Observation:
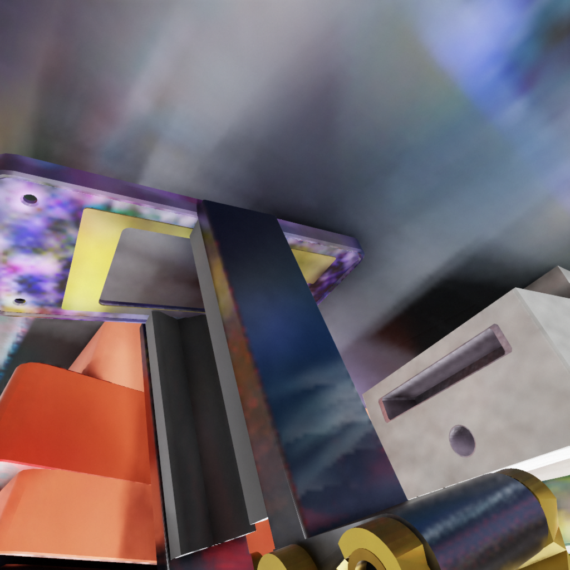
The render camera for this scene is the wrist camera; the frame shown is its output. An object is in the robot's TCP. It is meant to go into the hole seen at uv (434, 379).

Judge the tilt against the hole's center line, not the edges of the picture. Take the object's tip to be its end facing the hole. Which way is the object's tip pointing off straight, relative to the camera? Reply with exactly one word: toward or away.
away
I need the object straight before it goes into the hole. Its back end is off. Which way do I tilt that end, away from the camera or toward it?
Away from the camera.
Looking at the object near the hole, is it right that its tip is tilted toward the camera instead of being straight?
No
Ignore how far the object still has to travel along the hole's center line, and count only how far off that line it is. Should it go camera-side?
Yes.
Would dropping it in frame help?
Yes
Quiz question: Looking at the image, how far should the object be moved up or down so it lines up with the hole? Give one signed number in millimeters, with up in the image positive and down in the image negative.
-28.9 mm
